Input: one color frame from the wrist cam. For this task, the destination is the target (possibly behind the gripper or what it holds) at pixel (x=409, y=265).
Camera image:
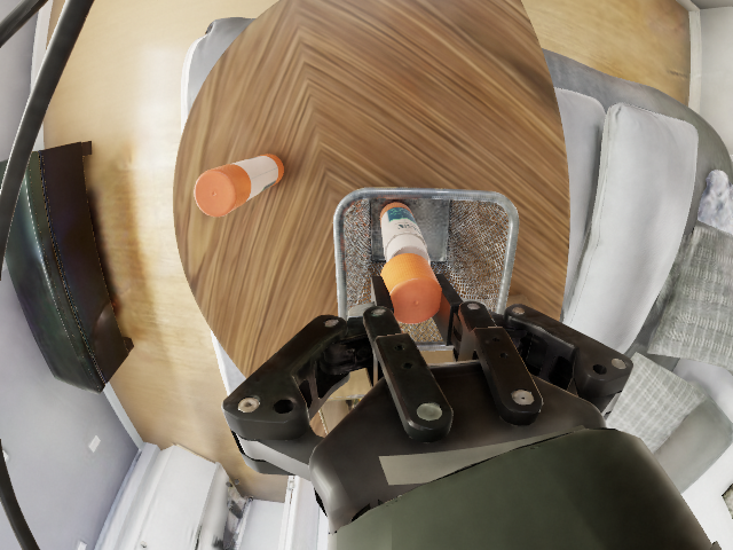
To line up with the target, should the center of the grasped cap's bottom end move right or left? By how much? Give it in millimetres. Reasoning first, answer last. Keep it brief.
Leading end at (406, 276), target at (409, 265)
Gap along the axis ≈ 10.6 mm
Pushed straight on, it lands at (404, 268)
Its miss has a component of 5.9 px left
Scale that way ≈ 1.78 px/mm
Offset = 5.9 / 1.78 = 3.3 mm
=> 3.3 mm right
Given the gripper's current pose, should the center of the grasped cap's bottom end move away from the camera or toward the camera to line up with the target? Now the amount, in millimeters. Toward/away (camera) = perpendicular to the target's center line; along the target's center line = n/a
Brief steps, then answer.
Leading end at (406, 276), target at (409, 265)
Gap along the axis ≈ 10.6 mm
Pushed straight on, it lands at (404, 268)
Its miss has a component of 1.0 px away from the camera
Scale that way ≈ 1.62 px/mm
Offset = 1.0 / 1.62 = 0.6 mm
=> 0.6 mm toward
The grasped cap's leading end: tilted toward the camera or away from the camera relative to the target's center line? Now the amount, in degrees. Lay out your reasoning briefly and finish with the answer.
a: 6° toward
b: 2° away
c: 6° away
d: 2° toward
If it were straight, the grasped cap would be seen about 26° from end-on
It's seen about 32° from end-on
Its back end leans 32 - 26 = 6° away from the camera, so its leading end points toward the camera
=> a
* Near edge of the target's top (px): (404, 246)
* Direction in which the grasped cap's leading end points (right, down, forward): [-0.08, -0.50, 0.86]
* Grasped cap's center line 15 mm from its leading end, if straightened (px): (409, 289)
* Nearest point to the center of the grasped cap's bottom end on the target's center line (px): (411, 273)
